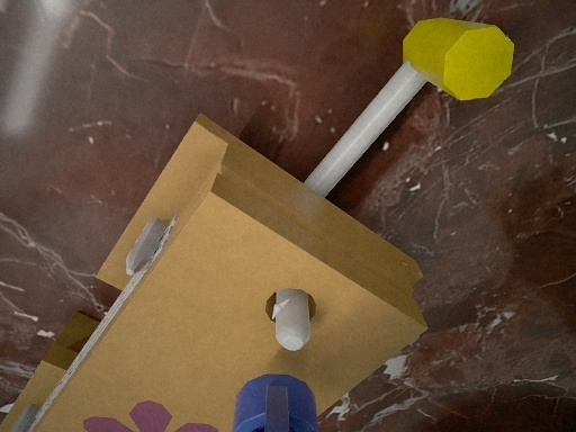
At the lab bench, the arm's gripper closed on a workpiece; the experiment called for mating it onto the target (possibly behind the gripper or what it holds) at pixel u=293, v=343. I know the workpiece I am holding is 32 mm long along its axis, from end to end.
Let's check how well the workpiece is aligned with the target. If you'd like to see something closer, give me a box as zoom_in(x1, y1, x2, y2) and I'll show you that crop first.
zoom_in(190, 272, 350, 432)
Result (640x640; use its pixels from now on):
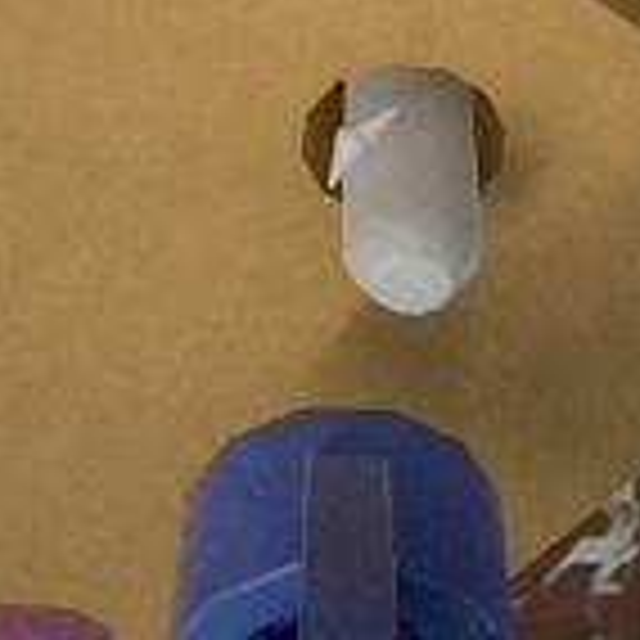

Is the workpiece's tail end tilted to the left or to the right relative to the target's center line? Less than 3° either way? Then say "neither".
neither

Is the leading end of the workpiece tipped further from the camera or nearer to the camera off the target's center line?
Further

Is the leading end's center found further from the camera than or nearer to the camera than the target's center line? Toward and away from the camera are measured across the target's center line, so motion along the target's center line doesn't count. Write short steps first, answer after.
Leading end at (342, 518), target at (412, 286)
Gap along the axis ≈ 3.6 mm
Pushed straight on, it lands at (343, 472)
Its miss has a component of 184.7 px further from the camera
Scale that way ≈ 10.26 px/mm
Offset = 184.7 / 10.26 = 18.0 mm
Answer: Further

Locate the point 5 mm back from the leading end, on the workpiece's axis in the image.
(342, 583)

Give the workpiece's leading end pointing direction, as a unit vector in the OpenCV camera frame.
[-0.02, -0.41, 0.91]

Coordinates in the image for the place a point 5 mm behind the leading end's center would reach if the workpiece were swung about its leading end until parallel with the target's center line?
(341, 588)

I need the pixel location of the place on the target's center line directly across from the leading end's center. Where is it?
(414, 331)
